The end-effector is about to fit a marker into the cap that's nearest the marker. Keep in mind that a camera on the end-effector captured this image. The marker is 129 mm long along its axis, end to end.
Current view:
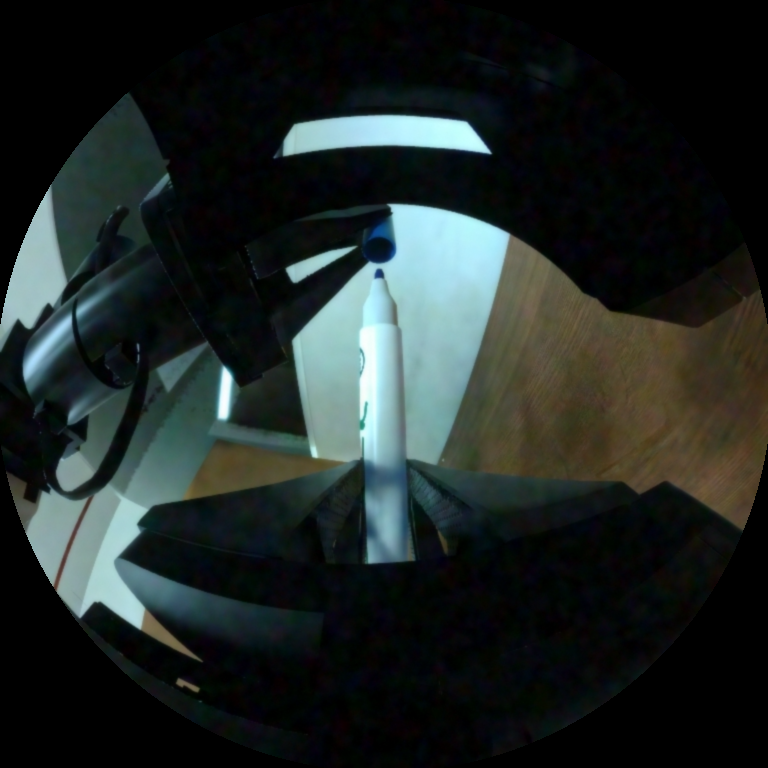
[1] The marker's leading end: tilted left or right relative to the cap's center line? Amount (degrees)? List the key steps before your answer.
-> Leading end at [379, 268]
50 mm back along its center line: [382, 391]
If it were straight, that would be at [378, 370]
The difference has a component of 3.9 px right
At about 3.17 px/mm, that's 3.9 / 3.17 = 1.2 mm
Its rear end leans asin(1.2 / 50) = 1° that way, so its leading end points left
So: 1 deg left
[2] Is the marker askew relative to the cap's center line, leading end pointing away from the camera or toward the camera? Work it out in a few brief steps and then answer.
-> If it were straight, the marker would be seen about 34° from end-on
It's seen about 56° from end-on
Its rear end leans 56 - 34 = 22° away from the camera, so its leading end points toward the camera
So: Toward
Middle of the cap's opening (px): [379, 250]
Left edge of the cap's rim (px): [363, 250]
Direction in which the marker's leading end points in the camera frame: [-0.03, -0.99, 0.16]
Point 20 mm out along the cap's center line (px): [378, 275]
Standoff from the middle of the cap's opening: 14.5 mm
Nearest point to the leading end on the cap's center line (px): [378, 267]
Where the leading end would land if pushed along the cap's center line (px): [379, 251]
